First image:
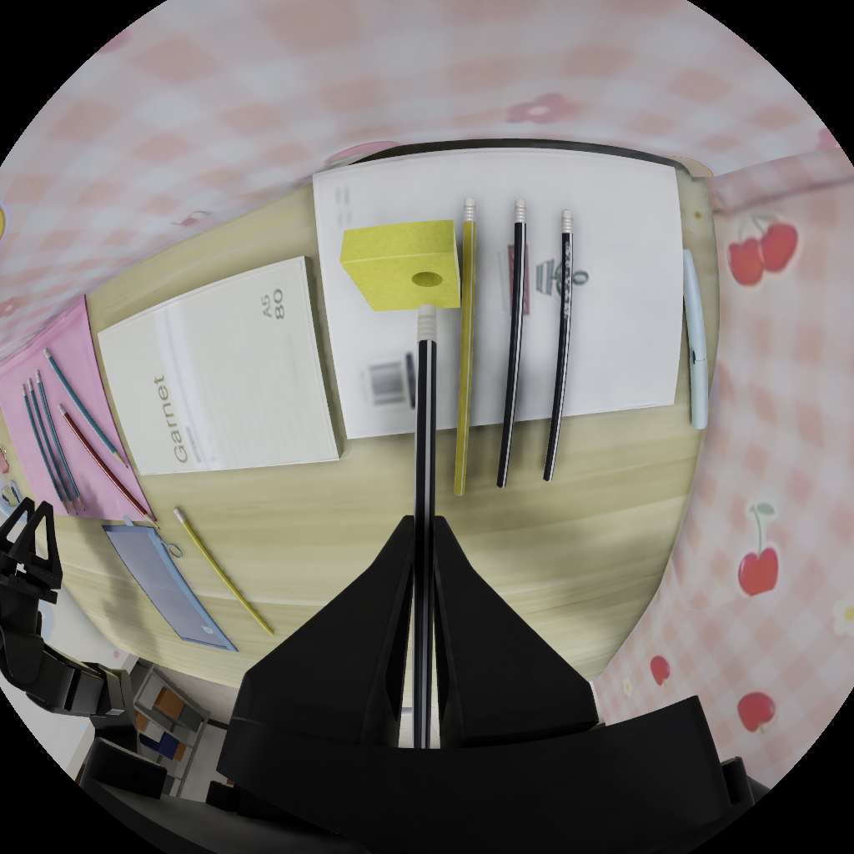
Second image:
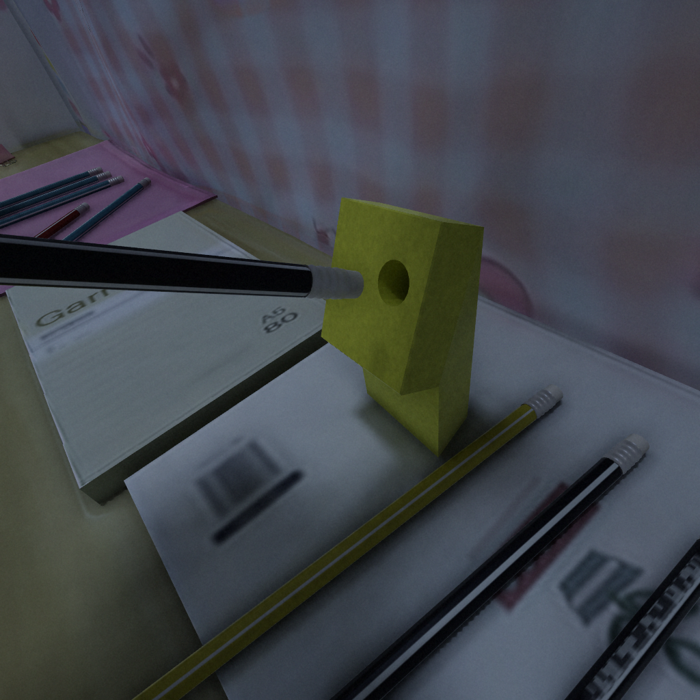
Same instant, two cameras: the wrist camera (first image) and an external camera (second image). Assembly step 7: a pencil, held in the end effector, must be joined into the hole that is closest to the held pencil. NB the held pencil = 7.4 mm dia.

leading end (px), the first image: [427, 307]
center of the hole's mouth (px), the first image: [427, 279]
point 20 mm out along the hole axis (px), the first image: [426, 326]
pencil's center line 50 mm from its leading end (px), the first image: [425, 440]
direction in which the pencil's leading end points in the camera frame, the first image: [0.01, -0.99, 0.17]
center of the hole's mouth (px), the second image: [392, 283]
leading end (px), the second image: [357, 285]
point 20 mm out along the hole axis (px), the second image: [328, 283]
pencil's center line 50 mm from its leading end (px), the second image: [125, 268]
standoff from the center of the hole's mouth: 11.9 mm
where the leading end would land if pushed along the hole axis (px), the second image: [393, 284]
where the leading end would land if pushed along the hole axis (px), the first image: [428, 279]
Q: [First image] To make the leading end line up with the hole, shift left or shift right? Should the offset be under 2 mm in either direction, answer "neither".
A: neither
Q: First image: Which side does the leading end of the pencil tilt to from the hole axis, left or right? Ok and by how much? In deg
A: 0°
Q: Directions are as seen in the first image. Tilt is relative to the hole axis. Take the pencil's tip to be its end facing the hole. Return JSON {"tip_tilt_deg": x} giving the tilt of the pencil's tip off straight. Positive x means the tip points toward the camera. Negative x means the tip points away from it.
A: {"tip_tilt_deg": -4}
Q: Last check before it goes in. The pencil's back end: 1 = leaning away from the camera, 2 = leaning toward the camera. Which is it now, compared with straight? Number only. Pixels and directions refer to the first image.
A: 2
